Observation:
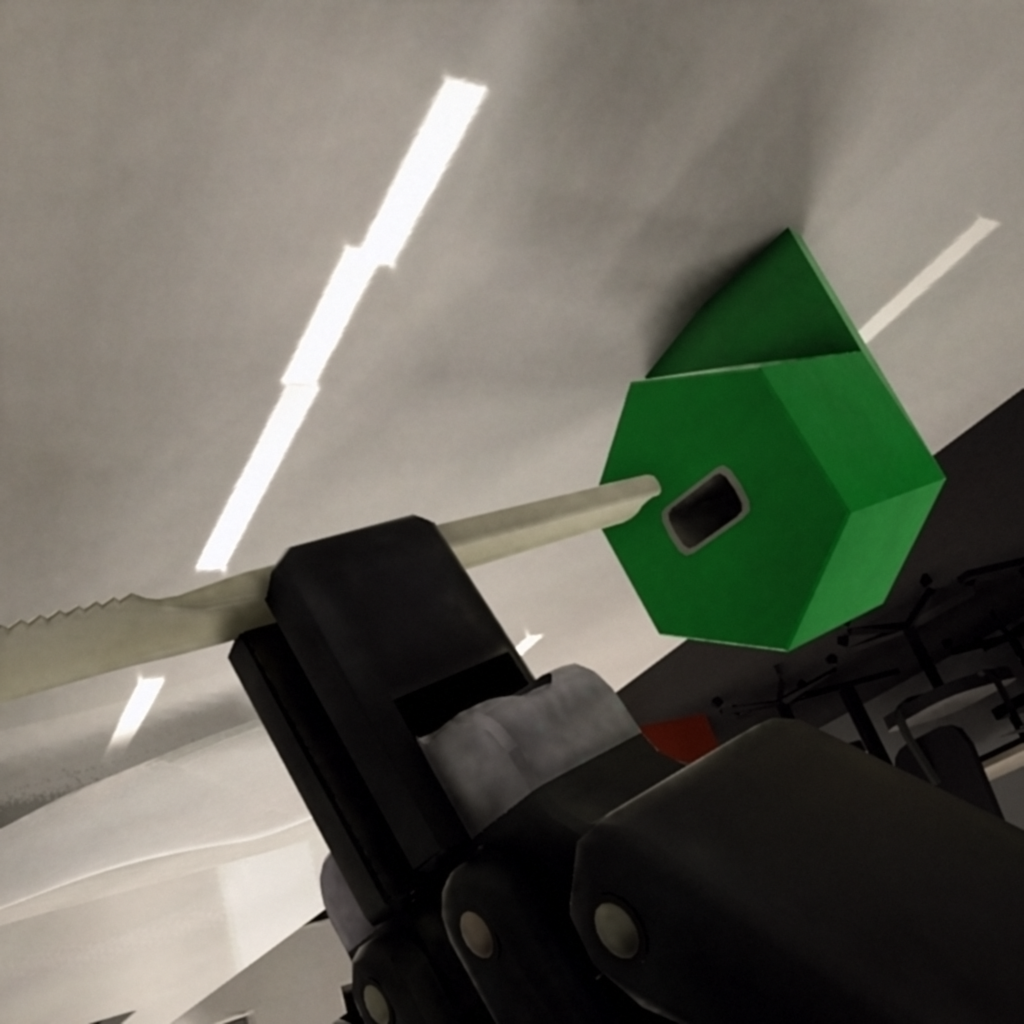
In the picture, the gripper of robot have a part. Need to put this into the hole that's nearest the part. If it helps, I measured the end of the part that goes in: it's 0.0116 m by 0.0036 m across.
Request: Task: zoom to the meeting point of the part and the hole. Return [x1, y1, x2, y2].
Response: [380, 310, 770, 700]
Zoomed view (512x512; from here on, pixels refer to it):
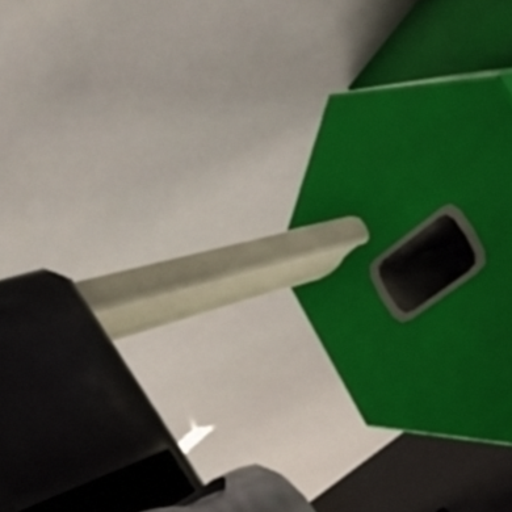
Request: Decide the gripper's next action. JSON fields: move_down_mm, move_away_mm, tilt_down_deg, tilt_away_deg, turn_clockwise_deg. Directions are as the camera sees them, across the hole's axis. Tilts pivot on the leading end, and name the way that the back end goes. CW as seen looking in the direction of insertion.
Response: {"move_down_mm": 5.4, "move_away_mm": 3.5, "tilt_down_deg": 0, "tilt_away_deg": 1, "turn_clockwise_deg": 2}
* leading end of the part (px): (347, 244)
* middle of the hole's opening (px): (425, 265)
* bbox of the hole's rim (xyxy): [378, 215, 475, 312]
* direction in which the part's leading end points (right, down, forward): [0.71, -0.18, 0.68]
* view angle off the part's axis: 39.9°
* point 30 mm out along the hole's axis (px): (276, 310)
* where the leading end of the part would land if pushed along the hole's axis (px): (434, 220)
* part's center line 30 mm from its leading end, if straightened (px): (172, 292)
